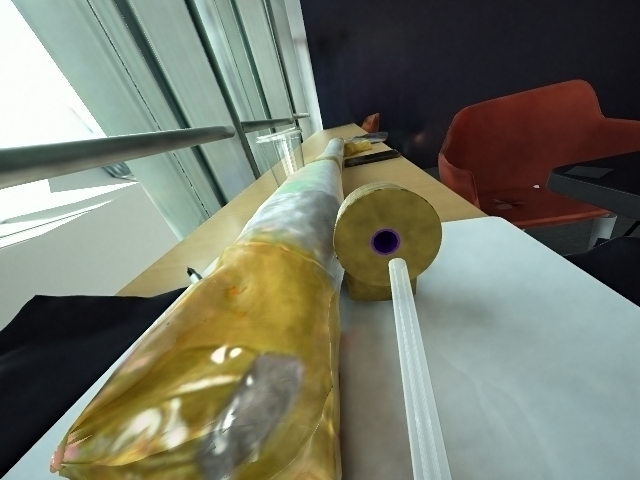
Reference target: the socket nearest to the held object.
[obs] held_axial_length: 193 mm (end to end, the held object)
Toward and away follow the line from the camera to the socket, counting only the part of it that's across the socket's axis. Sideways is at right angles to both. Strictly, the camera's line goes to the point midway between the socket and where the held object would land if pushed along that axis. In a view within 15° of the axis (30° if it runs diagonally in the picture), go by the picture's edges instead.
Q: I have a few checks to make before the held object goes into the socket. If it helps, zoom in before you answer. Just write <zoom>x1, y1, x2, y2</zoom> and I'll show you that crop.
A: <zoom>300, 220, 480, 400</zoom>
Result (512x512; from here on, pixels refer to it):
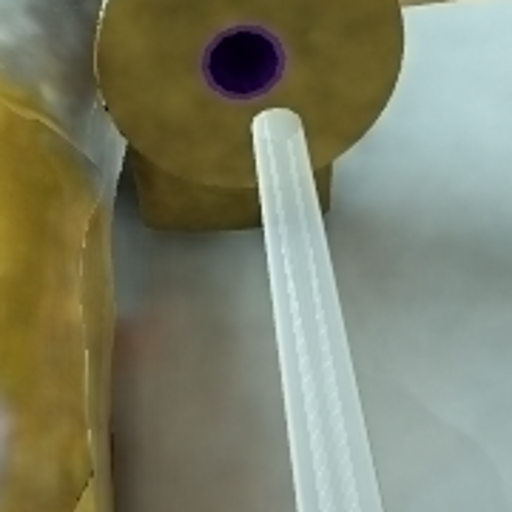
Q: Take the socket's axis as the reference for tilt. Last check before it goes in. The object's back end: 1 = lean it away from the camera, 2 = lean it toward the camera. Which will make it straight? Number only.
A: 2
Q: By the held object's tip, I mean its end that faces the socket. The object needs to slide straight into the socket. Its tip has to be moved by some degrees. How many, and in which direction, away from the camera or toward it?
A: 15 degrees, away from the camera.
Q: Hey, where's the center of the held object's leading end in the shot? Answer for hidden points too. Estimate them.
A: (276, 124)
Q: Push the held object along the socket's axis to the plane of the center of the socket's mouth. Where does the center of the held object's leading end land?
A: (259, 89)
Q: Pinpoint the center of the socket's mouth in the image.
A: (243, 63)
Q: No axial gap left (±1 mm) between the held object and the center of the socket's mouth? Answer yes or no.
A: no
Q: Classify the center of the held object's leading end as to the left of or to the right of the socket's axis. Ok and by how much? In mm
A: 0.5 mm right
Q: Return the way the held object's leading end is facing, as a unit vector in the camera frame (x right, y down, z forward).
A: [0.18, -0.63, 0.76]
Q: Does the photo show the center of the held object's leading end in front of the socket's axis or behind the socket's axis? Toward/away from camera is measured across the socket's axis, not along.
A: behind
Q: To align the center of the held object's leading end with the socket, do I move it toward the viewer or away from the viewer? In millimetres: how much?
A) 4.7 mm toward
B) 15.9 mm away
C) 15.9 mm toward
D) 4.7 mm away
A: A
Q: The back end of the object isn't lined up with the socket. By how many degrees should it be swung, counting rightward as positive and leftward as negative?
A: +11°
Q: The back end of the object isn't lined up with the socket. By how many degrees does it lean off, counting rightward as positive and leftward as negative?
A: -11°
